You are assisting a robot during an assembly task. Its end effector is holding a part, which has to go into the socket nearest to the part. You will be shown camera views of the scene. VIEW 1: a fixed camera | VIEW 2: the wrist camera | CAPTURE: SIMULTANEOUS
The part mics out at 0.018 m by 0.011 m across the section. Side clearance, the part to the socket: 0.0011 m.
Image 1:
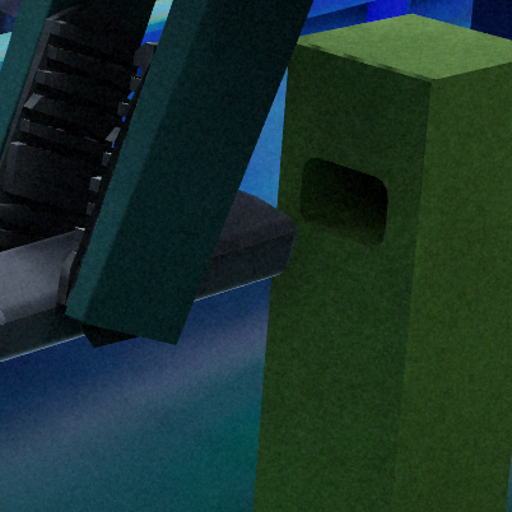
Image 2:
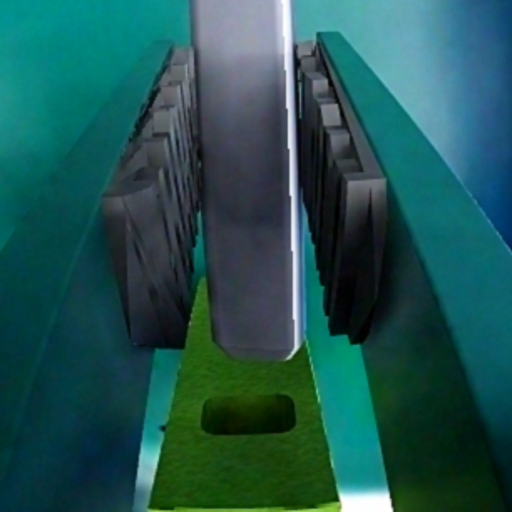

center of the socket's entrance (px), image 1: [343, 202]
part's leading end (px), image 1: [267, 225]
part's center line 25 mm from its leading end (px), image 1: [169, 255]
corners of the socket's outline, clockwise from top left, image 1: [303, 153], [389, 181], [383, 251], [298, 222]
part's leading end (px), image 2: [260, 349]
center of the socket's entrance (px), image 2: [248, 414]
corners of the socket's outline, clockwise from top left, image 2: [204, 395], [292, 392], [298, 431], [198, 434]
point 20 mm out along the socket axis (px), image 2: [243, 342]
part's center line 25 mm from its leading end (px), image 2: [254, 237]
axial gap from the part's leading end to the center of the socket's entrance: 17 mm
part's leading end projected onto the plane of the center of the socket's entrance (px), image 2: [263, 406]
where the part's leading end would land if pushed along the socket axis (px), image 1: [328, 209]

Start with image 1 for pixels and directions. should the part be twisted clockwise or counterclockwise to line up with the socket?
counterclockwise

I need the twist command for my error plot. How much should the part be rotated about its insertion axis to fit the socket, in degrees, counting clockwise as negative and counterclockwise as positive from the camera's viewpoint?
11°

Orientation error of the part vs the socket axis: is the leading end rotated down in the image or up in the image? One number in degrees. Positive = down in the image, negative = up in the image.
-1

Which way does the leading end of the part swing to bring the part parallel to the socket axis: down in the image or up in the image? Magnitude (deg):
1° down

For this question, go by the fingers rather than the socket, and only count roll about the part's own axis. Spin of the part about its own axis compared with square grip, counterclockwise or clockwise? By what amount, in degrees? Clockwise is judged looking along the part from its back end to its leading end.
10° clockwise

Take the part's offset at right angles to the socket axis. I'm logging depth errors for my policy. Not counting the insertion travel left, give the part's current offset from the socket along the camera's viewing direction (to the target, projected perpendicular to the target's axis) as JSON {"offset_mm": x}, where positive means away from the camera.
{"offset_mm": 4}

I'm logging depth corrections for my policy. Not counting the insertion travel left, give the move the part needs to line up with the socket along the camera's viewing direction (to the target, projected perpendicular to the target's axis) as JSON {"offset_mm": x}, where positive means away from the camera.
{"offset_mm": -4}
